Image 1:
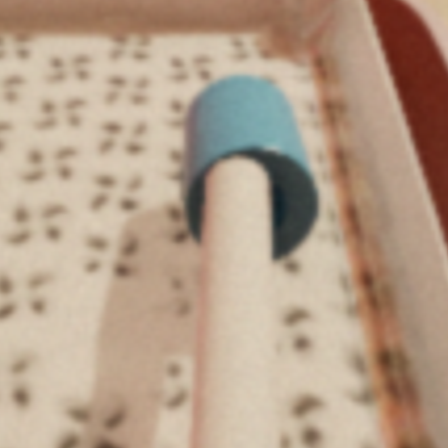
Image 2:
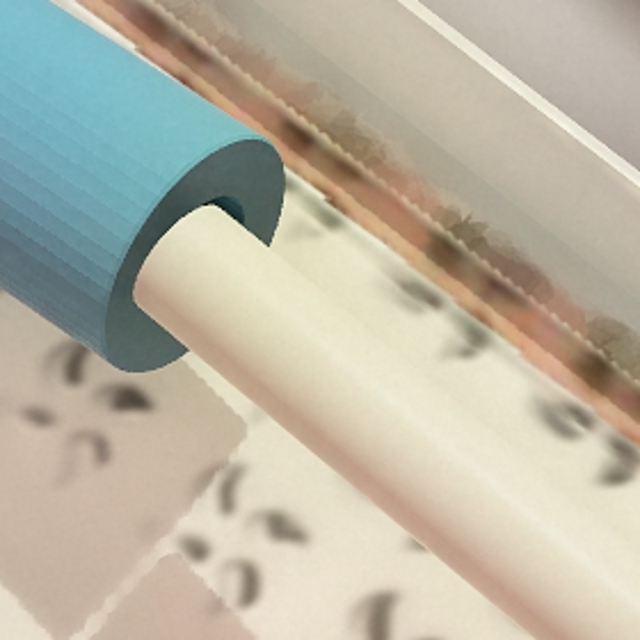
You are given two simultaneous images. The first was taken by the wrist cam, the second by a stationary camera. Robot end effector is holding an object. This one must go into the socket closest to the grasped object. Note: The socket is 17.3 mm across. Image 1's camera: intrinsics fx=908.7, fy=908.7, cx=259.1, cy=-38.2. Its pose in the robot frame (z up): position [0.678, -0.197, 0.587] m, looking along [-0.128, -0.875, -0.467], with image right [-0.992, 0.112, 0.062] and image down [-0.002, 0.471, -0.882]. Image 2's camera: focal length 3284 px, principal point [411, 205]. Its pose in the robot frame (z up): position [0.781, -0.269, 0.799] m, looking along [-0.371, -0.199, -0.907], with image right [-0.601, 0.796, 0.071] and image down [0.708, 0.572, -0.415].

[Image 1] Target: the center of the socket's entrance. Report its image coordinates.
[252, 208]

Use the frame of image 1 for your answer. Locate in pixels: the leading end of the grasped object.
[237, 184]

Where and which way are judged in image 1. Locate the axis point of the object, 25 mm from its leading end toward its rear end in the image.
[236, 250]

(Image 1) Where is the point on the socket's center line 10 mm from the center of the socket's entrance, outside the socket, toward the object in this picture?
[256, 230]

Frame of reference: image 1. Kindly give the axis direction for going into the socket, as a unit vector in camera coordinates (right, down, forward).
[-0.09, -0.26, 0.96]

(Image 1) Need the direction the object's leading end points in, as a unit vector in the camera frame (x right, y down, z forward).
[-0.02, -0.35, 0.94]

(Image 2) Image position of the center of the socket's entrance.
[197, 256]

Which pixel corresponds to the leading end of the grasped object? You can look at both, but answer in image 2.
[178, 256]

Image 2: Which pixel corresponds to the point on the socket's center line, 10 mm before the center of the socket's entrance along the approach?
[258, 297]

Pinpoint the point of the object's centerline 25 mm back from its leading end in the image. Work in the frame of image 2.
[329, 381]

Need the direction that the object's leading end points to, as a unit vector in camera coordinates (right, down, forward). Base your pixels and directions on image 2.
[-0.73, -0.58, 0.35]

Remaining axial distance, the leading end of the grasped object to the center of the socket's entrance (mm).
2.5 mm

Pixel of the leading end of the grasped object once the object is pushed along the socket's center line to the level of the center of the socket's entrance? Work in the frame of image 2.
[163, 246]

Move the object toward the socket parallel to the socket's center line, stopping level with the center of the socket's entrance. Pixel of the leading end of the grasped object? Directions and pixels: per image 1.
[236, 179]

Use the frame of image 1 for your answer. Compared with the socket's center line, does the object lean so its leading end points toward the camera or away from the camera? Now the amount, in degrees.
5 deg toward

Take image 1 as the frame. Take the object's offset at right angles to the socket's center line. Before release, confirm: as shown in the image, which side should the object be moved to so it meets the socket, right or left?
Right

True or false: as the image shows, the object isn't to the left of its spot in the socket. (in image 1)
False

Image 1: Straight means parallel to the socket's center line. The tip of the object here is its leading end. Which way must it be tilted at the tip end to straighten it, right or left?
left

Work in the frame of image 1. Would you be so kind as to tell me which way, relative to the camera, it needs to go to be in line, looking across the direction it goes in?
Away from the camera

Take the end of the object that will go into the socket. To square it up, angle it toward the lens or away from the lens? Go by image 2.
Away from the lens
